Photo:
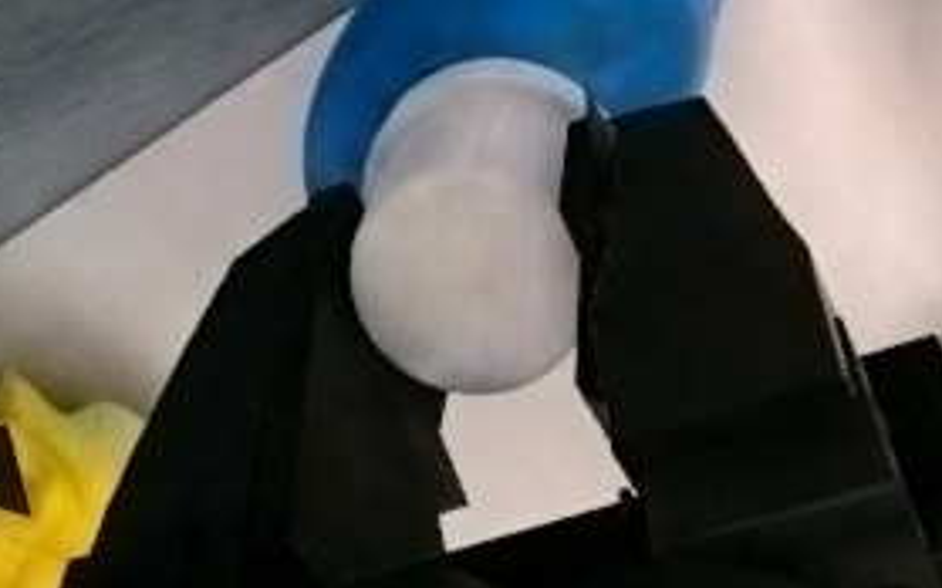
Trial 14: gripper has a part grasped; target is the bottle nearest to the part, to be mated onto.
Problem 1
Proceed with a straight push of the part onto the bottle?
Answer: Not yet. Tilt the part's rear end 4.5° left and 7.0° up in the image, pivoting on its leading end. Shift the part 0.006 m left and 0.003 m up in the image. Then guide it straight on.
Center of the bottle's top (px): [446, 139]
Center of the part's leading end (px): [500, 182]
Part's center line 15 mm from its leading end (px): [481, 243]
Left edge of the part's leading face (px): [373, 178]
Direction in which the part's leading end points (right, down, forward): [0.14, -0.19, 0.97]
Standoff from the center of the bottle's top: 0.003 m
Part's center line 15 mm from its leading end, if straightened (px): [468, 222]
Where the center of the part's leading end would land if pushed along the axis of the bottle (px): [506, 174]
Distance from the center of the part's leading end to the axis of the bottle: 0.007 m
